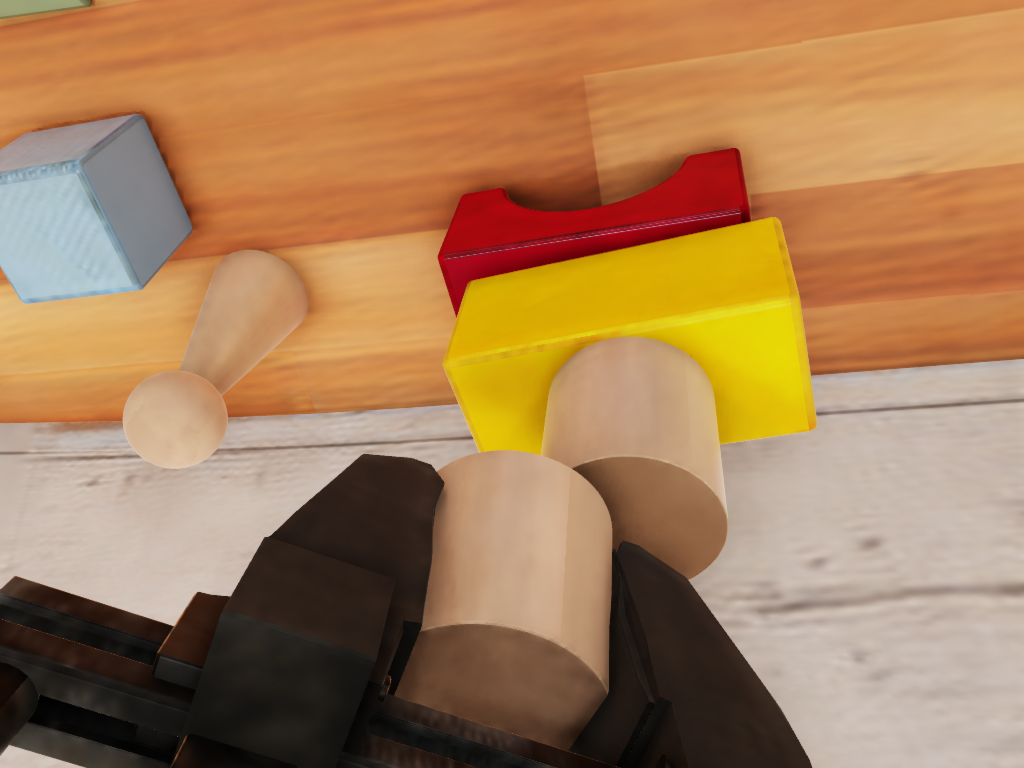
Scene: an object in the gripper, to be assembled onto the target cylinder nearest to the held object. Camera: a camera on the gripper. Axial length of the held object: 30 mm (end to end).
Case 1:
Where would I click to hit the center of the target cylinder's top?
[628, 529]

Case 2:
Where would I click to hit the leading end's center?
[511, 527]

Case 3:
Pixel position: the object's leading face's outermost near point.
[515, 449]

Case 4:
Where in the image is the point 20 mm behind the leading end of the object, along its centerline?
[496, 637]

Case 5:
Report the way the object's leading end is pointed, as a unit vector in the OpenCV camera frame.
[0.10, -0.56, 0.82]

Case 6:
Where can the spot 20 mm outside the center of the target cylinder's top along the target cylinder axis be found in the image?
[625, 641]

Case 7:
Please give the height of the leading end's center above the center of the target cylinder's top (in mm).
3.5

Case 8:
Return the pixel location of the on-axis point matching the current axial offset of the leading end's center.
[628, 547]

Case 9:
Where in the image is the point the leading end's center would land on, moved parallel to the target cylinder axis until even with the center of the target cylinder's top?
[514, 509]

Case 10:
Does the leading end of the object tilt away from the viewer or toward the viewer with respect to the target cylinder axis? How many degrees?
3° away

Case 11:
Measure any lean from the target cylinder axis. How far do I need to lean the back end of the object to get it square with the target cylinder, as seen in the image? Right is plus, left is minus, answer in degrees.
-2°

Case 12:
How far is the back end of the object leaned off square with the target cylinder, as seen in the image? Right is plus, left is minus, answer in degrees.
2°

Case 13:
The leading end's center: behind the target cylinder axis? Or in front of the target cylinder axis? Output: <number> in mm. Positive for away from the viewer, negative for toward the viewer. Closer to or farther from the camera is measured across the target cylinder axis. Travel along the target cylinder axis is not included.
-1.4

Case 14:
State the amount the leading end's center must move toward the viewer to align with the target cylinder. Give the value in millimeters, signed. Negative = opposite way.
-1.4
